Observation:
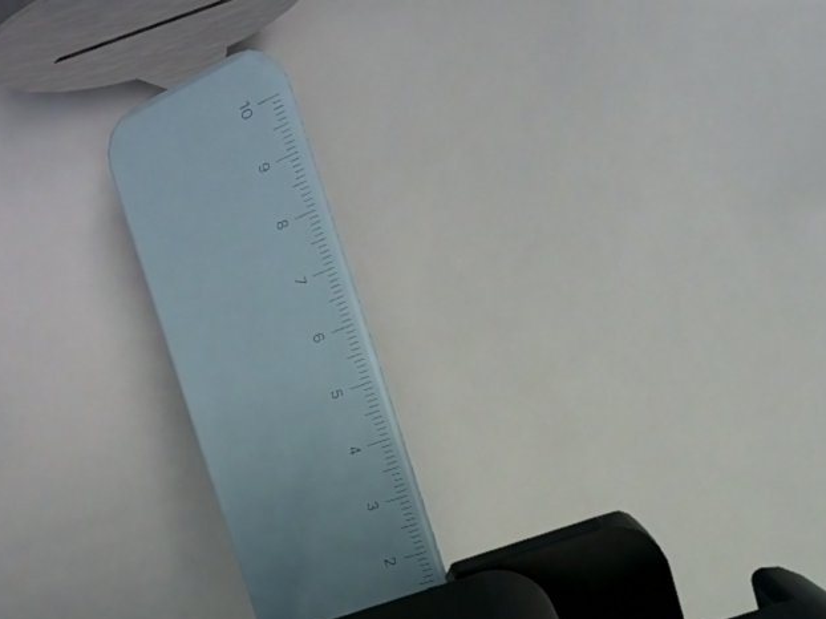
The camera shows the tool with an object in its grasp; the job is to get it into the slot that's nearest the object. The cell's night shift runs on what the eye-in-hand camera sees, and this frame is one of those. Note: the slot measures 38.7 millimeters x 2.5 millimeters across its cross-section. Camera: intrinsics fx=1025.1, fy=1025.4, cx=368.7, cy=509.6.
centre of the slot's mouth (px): [151, 27]
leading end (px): [179, 82]
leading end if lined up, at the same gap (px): [176, 99]
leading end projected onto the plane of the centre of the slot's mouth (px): [153, 4]

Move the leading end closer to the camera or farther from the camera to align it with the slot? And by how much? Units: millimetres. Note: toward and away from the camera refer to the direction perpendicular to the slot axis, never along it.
farther, 11.2 mm

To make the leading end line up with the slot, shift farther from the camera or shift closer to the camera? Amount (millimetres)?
farther, 11.2 mm

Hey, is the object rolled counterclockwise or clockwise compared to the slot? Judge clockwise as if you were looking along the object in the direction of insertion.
counterclockwise

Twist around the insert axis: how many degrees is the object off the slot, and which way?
19°, counterclockwise

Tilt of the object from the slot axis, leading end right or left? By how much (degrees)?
right, 1 degree

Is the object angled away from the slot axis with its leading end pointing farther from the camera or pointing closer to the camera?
farther

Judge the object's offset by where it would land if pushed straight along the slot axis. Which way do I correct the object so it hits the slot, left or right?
left

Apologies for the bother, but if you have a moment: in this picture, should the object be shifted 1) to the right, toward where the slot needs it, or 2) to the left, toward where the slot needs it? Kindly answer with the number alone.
2
